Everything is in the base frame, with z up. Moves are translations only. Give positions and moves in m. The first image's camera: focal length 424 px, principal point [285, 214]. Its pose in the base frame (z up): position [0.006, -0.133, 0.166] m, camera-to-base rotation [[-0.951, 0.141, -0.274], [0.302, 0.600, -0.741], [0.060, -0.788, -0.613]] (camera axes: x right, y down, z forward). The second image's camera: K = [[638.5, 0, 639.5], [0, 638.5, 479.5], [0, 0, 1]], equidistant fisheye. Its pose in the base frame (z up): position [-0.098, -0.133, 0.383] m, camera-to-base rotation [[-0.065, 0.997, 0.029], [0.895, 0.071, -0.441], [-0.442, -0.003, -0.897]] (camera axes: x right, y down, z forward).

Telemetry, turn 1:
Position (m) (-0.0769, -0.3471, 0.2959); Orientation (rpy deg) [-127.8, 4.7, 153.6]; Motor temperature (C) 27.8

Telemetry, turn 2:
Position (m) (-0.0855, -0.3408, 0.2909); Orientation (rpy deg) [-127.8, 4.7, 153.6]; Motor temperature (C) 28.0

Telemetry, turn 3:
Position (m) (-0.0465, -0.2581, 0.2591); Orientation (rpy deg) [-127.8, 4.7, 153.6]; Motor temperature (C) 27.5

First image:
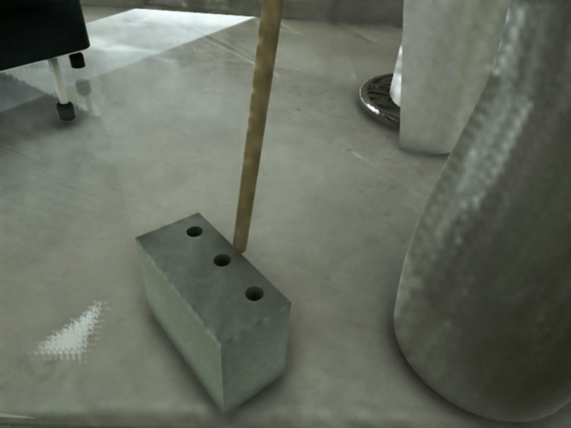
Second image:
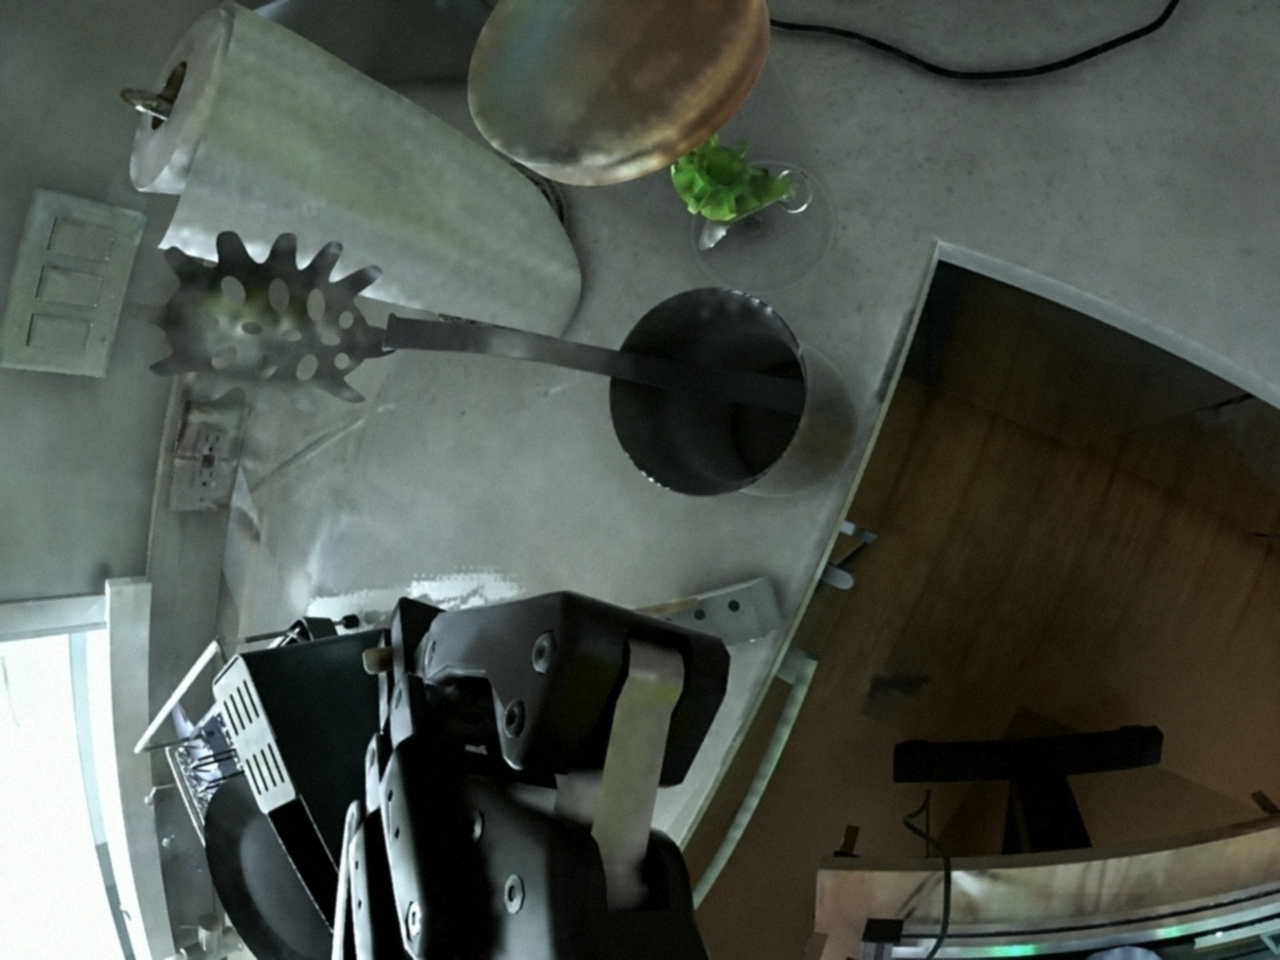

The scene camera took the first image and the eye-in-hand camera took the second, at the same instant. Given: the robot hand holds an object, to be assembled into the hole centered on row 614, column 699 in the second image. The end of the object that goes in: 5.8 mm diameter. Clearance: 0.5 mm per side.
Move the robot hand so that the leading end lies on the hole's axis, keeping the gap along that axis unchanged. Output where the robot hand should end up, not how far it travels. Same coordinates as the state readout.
(-0.0389, -0.2548, 0.2591)
